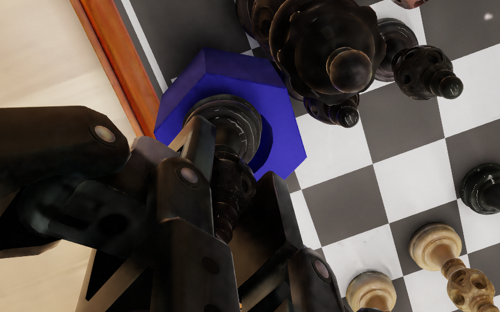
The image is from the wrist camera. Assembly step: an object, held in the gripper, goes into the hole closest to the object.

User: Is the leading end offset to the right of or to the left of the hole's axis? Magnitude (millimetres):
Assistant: left, 2.7 mm
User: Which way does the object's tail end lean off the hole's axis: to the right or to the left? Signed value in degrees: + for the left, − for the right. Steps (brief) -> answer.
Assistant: Leading end at [223, 131]
50 mm back along its center line: [220, 199]
If it were straight, that would be at [232, 196]
The difference has a component of 12.8 px to the left
At about 3.65 px/mm, that's 12.8 / 3.65 = 3.5 mm
Its tail end leans asin(3.5 / 50) = 4° that way, so its leading end points to the right
So: 4
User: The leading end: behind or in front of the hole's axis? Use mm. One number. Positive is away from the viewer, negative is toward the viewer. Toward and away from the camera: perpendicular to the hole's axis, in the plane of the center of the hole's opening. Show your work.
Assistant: Leading end at [223, 131], hole at [232, 145]
Gap along the axis ≈ 4.6 mm
Pushed straight in, it lands at [222, 127]
Its miss has a component of 19.8 px toward the viewer
Scale that way ≈ 2.43 px/mm
Offset = 19.8 / 2.43 = 8.1 mm
So: -8.1
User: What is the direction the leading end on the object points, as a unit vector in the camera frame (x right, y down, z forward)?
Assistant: [-0.03, -0.41, 0.91]
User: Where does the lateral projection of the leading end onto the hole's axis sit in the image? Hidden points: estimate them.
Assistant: [233, 150]
